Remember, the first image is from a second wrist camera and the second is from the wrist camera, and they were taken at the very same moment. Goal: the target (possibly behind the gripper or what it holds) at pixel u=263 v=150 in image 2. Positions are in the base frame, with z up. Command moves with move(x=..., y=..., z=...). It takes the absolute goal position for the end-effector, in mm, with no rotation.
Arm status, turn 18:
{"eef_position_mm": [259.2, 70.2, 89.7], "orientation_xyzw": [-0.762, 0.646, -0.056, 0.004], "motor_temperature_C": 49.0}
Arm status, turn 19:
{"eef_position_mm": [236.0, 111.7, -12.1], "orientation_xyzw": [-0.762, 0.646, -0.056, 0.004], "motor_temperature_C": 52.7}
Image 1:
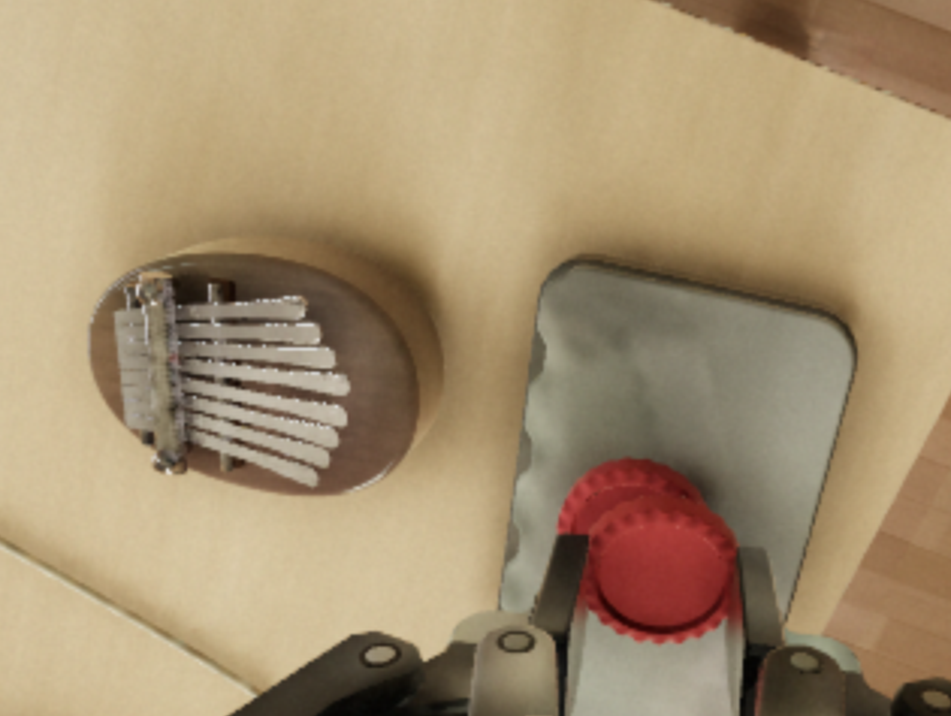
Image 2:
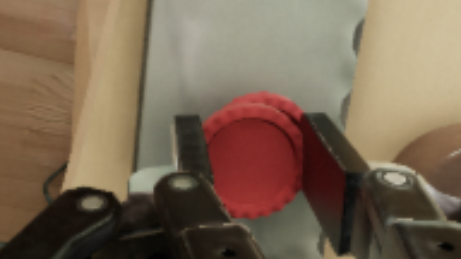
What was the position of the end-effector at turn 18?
[259.2, 70.2, 89.7]

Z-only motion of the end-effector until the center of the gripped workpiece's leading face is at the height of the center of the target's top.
move(x=236.0, y=111.7, z=-17.6)
